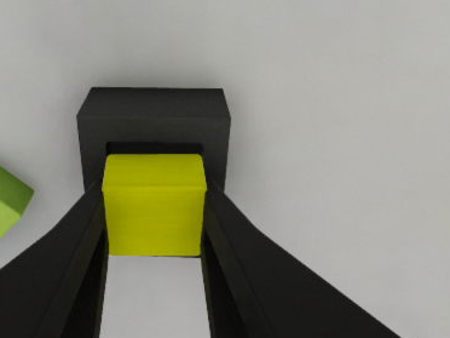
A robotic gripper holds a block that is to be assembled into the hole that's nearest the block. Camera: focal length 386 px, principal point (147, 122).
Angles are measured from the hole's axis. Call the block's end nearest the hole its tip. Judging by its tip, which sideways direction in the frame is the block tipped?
Left

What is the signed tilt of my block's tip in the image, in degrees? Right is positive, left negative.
-4°

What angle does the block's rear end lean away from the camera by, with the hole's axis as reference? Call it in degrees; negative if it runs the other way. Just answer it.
7

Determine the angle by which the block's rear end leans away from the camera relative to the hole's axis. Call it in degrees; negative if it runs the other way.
7

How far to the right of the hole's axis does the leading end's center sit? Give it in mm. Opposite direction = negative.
0
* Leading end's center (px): (154, 188)
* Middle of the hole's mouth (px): (154, 183)
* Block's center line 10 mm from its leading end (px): (154, 212)
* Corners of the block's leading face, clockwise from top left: (106, 152), (202, 152), (196, 219), (112, 219)
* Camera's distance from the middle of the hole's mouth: 12.5 cm
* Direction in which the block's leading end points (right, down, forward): [0.01, -0.56, 0.83]
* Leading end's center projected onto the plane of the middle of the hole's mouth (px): (154, 183)
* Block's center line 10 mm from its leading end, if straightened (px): (152, 208)
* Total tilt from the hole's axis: 8°
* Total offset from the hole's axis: 0 mm
